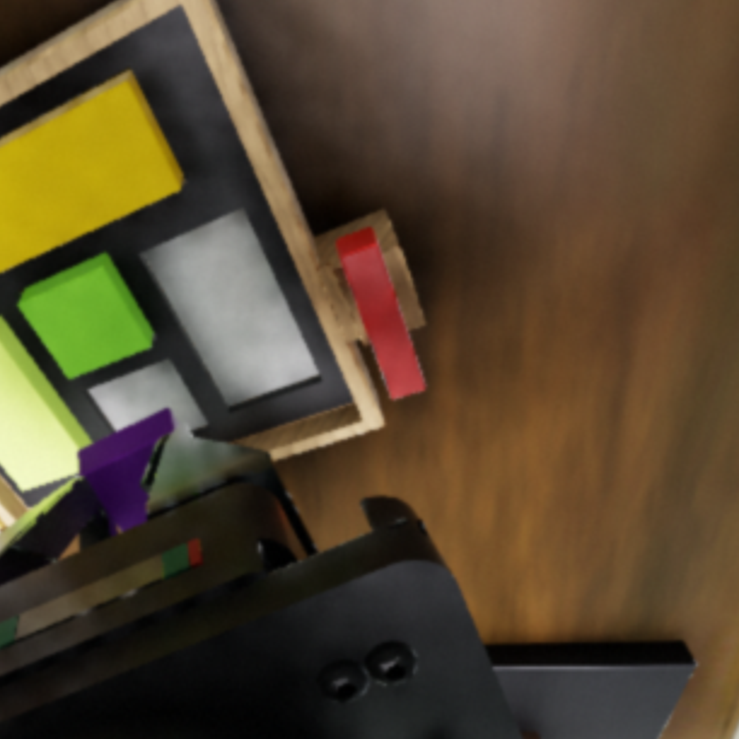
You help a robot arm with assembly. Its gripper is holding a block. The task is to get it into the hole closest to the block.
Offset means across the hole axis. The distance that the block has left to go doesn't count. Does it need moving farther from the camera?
Yes.

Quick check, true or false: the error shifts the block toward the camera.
True

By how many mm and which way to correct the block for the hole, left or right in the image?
1.4 mm left

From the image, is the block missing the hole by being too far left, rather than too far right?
No

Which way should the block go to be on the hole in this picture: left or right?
left

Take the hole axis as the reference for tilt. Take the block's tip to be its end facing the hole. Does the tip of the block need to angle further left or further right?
Further right

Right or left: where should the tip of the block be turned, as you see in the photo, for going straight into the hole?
right
